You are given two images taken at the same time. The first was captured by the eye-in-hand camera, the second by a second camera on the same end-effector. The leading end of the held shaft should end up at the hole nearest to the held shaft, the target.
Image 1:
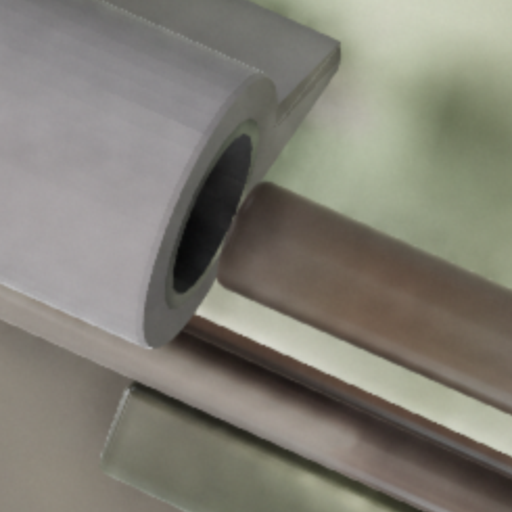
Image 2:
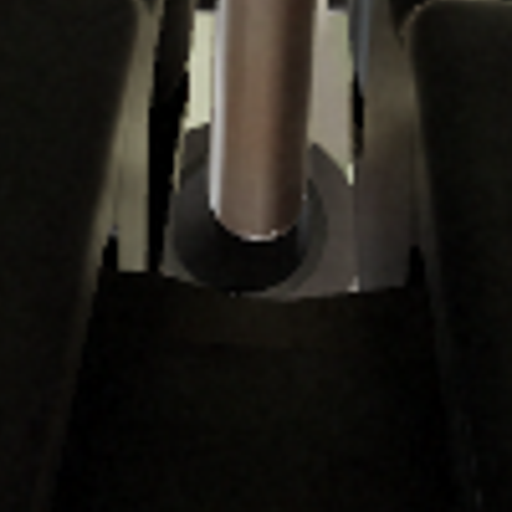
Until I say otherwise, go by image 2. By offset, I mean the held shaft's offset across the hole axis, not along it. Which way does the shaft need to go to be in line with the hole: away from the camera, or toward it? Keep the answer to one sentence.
It needs to go toward the camera.
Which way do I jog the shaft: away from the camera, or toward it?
toward
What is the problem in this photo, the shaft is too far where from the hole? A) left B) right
B
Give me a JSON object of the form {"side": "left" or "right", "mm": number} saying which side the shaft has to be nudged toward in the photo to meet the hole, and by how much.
{"side": "left", "mm": 2}
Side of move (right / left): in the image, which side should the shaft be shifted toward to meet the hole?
Left
